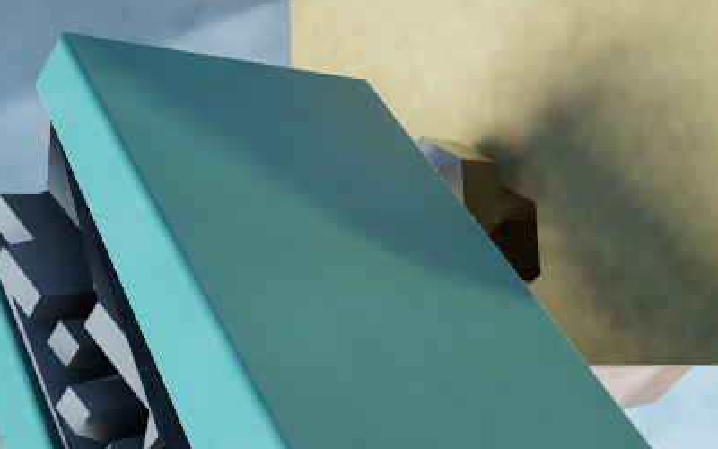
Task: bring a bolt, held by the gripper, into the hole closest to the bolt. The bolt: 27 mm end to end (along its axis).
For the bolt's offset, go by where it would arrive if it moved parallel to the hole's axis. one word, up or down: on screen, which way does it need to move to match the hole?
down
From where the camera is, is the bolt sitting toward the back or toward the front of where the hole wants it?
back
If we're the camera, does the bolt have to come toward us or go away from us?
toward us
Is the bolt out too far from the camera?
Yes
